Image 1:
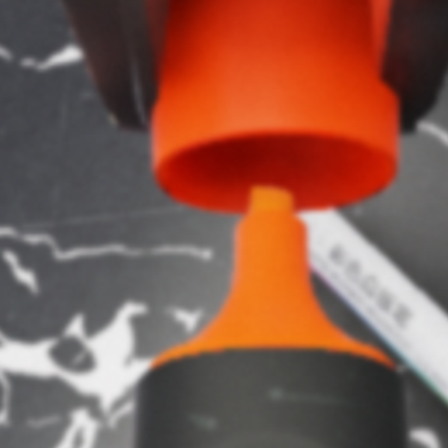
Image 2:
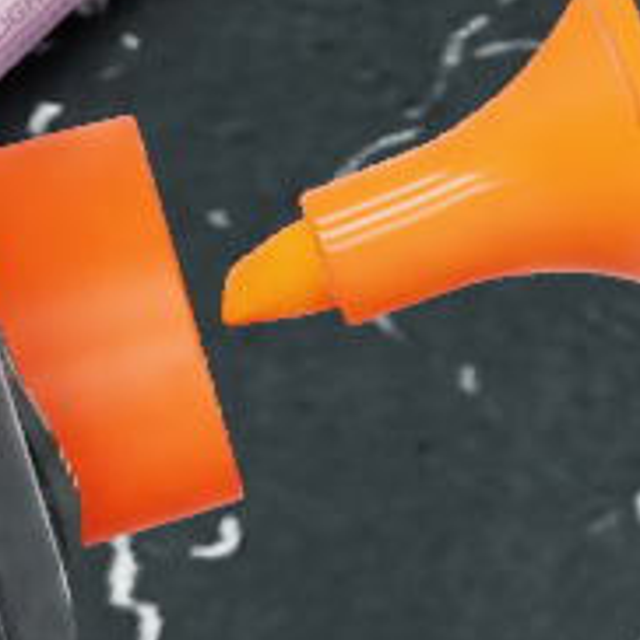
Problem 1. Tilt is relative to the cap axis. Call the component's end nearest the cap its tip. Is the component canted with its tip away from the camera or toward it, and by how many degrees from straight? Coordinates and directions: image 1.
Tip away from the camera, 7°
